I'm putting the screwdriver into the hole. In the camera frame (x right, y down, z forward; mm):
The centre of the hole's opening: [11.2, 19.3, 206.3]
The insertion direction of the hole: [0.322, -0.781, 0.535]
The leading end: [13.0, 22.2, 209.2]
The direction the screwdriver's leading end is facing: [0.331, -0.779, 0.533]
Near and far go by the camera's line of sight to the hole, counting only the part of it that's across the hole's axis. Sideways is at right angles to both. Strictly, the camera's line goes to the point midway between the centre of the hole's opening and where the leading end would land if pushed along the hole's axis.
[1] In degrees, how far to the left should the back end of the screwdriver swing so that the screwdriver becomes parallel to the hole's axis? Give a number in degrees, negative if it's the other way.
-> -0.5

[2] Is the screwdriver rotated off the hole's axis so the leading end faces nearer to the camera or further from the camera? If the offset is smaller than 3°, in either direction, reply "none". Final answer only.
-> none

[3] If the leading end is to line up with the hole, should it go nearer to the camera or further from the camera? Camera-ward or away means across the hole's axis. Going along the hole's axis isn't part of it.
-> nearer

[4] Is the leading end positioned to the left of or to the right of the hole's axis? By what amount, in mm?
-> right, 2 mm
